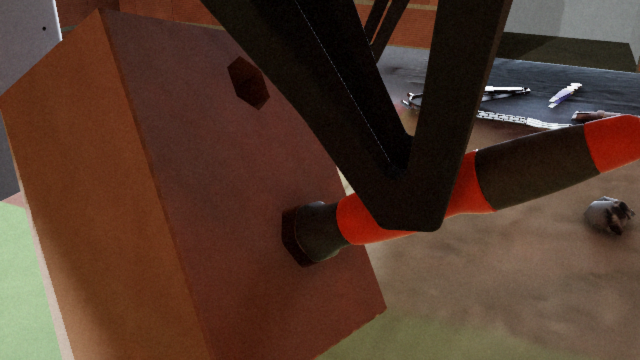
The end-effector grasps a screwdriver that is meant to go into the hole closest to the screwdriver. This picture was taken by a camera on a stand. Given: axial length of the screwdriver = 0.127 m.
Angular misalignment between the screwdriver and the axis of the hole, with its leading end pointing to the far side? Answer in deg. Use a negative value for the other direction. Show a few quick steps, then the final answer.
If it were straight, the screwdriver would be seen about 54° from end-on
It's seen about 53° from end-on
Its rear end leans 54 - 53 = 1° to the near side, so its leading end points to the far side
Final answer: 1
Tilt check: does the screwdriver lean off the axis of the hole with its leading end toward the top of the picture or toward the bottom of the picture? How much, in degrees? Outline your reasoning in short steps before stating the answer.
Leading end at [307, 234]
50 mm back along its center line: [474, 183]
If it were straight, that would be at [472, 173]
The difference has a component of 10.6 px toward the bottom of the picture
At about 4.38 px/mm, that's 10.6 / 4.38 = 2.4 mm
Its rear end leans asin(2.4 / 50) = 3° that way, so its leading end points toward the top of the picture
Final answer: 3° up
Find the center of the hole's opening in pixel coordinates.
[302, 235]
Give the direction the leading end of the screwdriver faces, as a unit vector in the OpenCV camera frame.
[-0.77, 0.28, 0.56]
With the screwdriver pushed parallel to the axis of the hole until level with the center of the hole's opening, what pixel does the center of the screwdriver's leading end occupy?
[303, 235]
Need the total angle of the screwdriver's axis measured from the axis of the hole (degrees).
3
